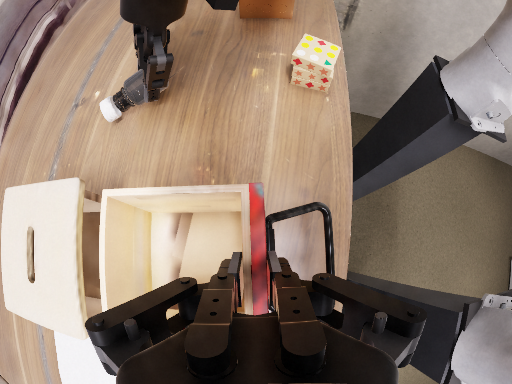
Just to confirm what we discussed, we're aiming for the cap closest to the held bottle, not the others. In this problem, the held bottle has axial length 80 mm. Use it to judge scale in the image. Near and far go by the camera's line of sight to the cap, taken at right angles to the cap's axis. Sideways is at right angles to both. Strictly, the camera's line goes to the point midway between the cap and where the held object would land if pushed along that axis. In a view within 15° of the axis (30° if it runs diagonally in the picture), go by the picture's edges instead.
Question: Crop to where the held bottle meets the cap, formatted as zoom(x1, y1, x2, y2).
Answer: zoom(80, 60, 180, 160)
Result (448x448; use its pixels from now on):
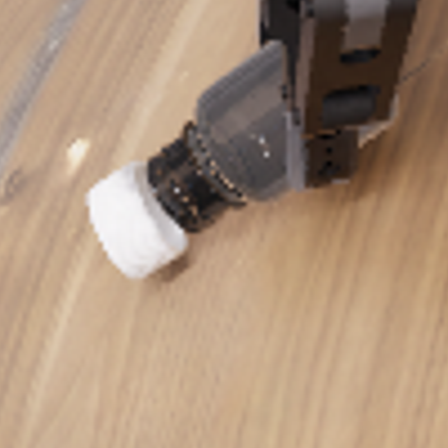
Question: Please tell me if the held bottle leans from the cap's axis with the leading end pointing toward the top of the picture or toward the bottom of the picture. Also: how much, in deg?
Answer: 6.9 degrees down
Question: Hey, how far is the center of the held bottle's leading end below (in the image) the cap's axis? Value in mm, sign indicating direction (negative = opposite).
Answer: -0.1
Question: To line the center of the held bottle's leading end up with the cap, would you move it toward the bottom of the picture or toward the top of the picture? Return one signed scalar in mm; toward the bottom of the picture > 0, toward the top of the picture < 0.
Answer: 0.1
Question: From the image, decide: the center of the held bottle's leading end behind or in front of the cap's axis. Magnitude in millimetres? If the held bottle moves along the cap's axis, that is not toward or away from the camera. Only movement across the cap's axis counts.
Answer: Hard to tell from this view: probably between 8.0 mm in front and 15.0 mm behind. A closer look or another angle would help.
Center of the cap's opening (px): (159, 206)
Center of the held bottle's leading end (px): (174, 196)
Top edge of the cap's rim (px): (137, 163)
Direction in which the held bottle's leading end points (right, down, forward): [-0.88, 0.47, 0.08]
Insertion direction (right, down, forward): [-0.89, 0.45, -0.10]
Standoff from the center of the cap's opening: 5.5 mm
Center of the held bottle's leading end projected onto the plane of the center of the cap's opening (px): (161, 204)
